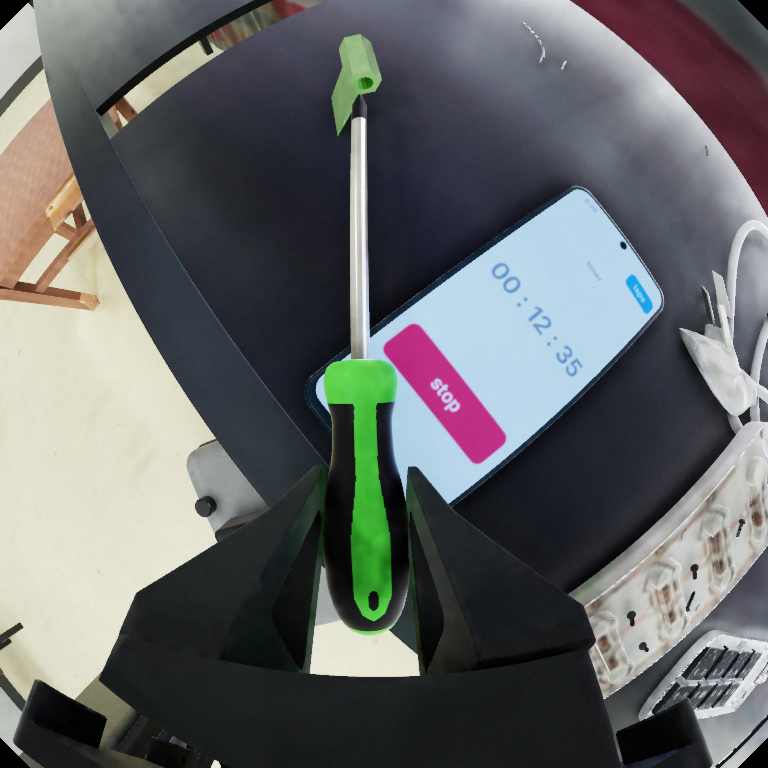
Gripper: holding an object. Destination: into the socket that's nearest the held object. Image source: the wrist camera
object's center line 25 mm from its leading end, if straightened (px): x=369, y=138
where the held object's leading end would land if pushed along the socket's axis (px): x=356, y=84
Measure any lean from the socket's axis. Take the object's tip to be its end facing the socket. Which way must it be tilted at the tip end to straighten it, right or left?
left
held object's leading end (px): x=359, y=95
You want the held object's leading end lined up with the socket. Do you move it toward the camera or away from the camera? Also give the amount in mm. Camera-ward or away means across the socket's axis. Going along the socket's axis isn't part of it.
away, 0.6 mm
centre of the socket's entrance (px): x=364, y=83
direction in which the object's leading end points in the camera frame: [-0.02, -1.00, 0.01]
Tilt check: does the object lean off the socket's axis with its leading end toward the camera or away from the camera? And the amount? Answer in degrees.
away, 1 deg
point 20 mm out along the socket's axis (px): x=371, y=114
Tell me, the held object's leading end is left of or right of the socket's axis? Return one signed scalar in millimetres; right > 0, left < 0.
-3.0
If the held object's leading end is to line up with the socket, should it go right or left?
right
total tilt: 8 deg
